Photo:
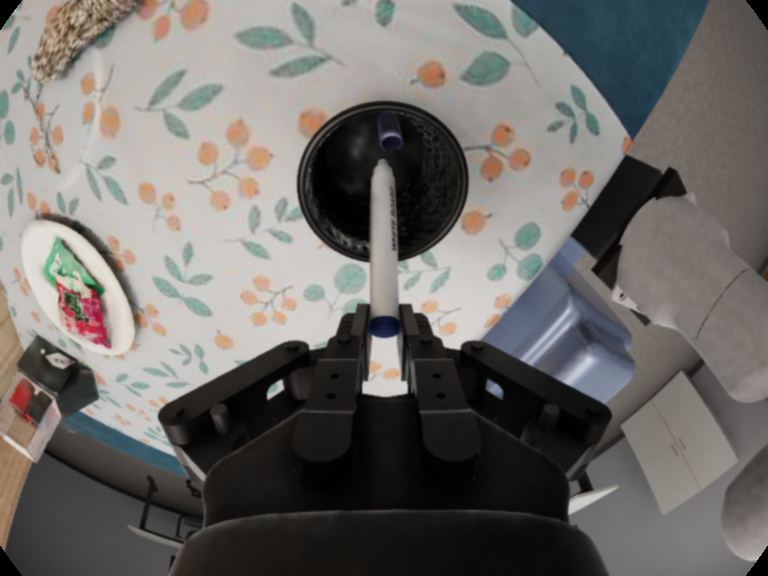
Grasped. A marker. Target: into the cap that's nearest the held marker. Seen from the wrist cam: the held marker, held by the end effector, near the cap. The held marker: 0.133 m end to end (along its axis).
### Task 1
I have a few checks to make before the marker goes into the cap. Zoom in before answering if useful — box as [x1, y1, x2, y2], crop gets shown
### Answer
[350, 110, 450, 210]
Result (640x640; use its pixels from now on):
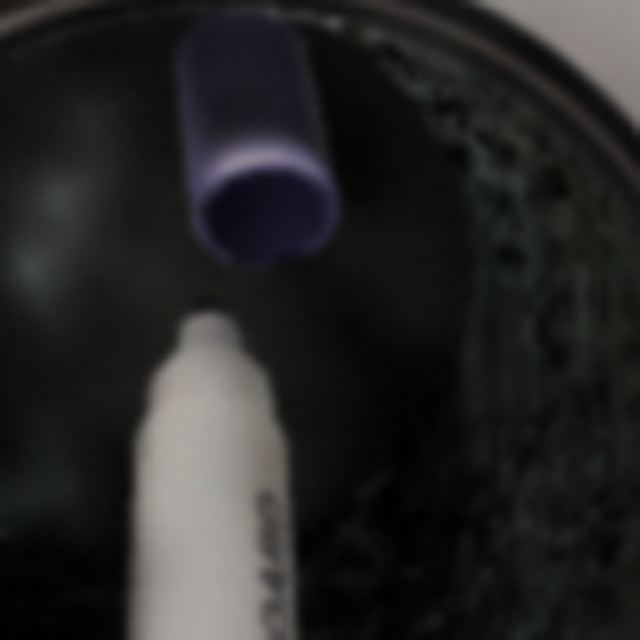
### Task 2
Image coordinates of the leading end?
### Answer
(208, 304)
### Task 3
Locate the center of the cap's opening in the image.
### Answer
(266, 216)
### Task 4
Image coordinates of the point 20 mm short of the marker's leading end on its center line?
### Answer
(210, 413)
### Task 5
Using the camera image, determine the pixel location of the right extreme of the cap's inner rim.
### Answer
(328, 208)
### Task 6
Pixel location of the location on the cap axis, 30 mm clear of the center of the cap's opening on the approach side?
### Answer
(297, 412)
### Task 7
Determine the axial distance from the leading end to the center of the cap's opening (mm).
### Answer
3.6 mm
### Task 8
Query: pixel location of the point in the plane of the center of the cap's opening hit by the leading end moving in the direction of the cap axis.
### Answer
(205, 282)
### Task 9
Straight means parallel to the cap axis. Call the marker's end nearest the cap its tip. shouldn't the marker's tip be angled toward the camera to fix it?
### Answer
yes
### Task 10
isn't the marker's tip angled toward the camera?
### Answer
no
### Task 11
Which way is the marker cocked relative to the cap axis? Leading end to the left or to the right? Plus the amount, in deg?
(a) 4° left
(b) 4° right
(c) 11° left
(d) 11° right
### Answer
b
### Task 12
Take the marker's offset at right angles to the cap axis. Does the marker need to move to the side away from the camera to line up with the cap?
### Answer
No
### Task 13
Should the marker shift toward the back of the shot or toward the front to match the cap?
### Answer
Toward the front
